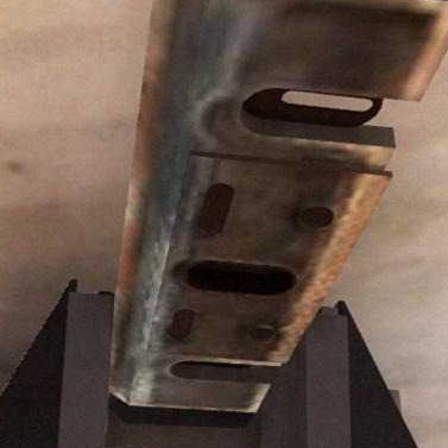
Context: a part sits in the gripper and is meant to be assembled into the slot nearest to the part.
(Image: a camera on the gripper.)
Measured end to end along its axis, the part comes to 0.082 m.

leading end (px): (180, 400)
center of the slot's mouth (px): (179, 411)
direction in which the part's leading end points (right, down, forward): [-0.12, 0.42, 0.90]
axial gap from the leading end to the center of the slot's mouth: 6.0 mm
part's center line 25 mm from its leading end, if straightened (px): (196, 334)
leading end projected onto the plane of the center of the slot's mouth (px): (177, 413)
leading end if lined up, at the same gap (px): (182, 398)

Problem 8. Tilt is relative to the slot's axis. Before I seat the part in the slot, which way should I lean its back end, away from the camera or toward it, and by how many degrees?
Toward the camera, by 3 degrees.

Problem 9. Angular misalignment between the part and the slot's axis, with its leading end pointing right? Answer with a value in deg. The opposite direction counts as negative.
-2
